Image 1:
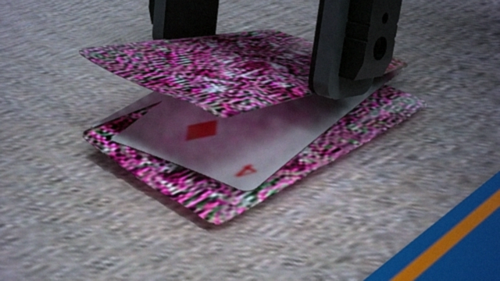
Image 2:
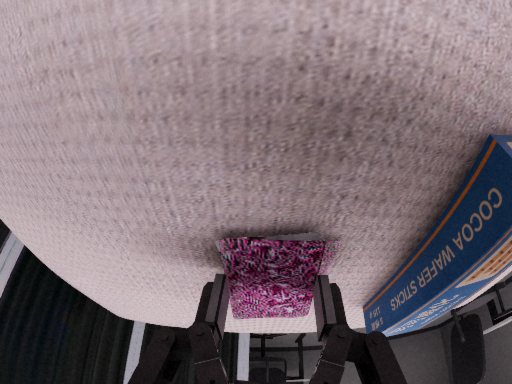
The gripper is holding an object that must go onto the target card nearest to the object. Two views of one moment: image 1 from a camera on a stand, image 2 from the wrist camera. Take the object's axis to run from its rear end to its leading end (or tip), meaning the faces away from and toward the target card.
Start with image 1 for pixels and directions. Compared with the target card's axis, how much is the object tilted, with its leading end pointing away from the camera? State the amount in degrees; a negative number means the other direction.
-8
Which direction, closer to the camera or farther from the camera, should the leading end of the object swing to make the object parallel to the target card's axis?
Farther
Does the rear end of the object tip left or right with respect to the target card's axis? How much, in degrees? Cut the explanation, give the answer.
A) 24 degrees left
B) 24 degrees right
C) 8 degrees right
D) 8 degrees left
C
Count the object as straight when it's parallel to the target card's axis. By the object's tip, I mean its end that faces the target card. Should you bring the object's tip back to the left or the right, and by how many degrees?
The right, 8°
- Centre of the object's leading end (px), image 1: (253, 67)
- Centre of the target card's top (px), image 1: (256, 94)
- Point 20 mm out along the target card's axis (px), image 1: (253, 32)
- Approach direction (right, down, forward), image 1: [0.04, 0.87, 0.49]
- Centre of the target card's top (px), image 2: (273, 273)
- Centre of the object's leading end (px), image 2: (272, 285)
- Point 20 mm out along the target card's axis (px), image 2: (273, 301)
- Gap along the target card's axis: 0.0088 m
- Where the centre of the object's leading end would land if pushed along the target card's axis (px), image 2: (272, 273)
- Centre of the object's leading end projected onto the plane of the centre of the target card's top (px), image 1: (254, 94)
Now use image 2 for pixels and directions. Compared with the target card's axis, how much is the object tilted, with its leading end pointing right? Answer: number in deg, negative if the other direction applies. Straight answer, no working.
-1
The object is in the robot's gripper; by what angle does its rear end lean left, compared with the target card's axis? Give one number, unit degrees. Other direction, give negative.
-1
